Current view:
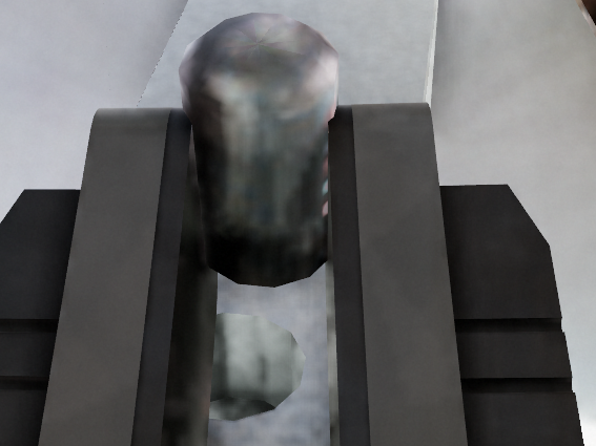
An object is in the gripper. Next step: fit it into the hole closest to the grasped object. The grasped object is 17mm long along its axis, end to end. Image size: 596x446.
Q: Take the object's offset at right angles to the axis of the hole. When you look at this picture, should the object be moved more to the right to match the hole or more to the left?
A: left

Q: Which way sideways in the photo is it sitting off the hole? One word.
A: right

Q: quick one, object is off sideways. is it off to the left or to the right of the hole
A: to the right

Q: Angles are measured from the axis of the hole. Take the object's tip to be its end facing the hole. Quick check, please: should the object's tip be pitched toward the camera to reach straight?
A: Yes

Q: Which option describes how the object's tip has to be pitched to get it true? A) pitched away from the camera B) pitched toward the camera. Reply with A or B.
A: B
